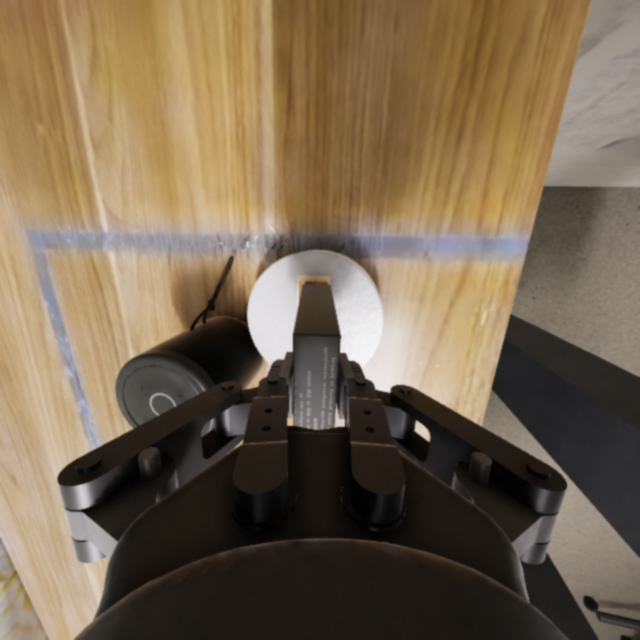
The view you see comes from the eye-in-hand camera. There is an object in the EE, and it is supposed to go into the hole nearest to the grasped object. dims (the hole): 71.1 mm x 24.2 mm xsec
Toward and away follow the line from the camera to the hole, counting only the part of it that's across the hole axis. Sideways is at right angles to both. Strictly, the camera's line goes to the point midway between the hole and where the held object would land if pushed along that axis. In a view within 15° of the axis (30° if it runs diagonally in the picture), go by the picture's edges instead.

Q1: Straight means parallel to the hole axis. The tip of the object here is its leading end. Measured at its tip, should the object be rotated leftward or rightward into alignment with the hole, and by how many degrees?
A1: Rightward, 11°
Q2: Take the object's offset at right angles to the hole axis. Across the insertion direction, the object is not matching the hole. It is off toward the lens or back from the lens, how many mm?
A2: Toward the lens, 1.5 mm.
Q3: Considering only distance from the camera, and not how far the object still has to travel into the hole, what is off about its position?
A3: It is too close to the camera
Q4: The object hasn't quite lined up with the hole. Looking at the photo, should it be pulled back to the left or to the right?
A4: It should be pulled back to the left.
